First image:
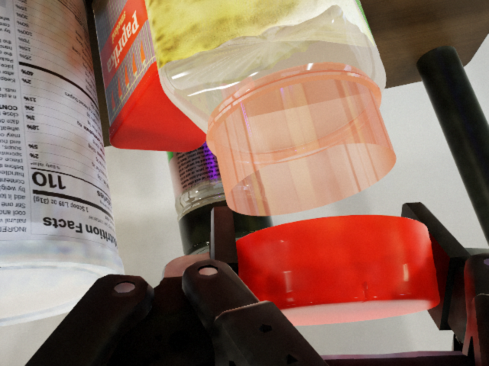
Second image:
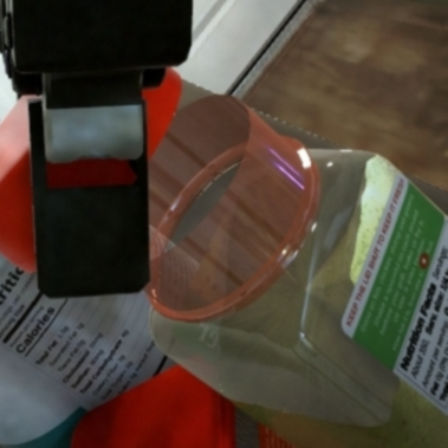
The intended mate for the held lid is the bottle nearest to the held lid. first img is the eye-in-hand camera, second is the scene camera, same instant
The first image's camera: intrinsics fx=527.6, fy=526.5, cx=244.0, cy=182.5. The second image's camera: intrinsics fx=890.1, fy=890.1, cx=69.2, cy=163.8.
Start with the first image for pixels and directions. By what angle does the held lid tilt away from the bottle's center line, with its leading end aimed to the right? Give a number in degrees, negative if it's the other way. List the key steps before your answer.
Leading end at (326, 242)
20 mm back along its center line: (335, 314)
If it were straight, that would be at (346, 313)
The difference has a component of 11.1 px to the left
At about 3.71 px/mm, that's 11.1 / 3.71 = 3.0 mm
Its rear end leans asin(3.0 / 20) = 9° that way, so its leading end points to the right
Final answer: 9
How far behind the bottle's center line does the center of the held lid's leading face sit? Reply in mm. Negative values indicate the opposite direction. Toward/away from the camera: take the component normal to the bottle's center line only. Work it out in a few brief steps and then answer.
The first image: leading end at (326, 242), bottle at (294, 127)
The second image: leading end at (98, 170), bottle at (221, 222)
Let g be the gap along the axis, d the offset away from the first image's camera, and s the offset to the right in the first image
s ≈ -0.3 mm
In the first image it looks 34.2 mm out along the axis: 0.9 g + 0.43 d = 34.2
In the second image it looks 8.4 mm across the axis (down is positive): 0.98 d - 0.21 s = 8.4
Solving: g = 33.9 mm, d = 8.5 mm
Final answer: 8.5
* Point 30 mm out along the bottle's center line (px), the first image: (322, 223)
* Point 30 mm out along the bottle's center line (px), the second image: (132, 148)
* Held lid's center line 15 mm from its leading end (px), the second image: (45, 129)
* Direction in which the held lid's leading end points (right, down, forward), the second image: [0.77, 0.59, 0.22]
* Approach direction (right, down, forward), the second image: [0.73, 0.57, 0.37]
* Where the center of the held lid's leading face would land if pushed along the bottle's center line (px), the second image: (201, 252)
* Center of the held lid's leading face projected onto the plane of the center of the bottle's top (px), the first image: (297, 138)
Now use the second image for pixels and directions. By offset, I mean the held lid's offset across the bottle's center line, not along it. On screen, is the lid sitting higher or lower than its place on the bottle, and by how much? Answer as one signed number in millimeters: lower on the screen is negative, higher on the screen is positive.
-8.5 mm
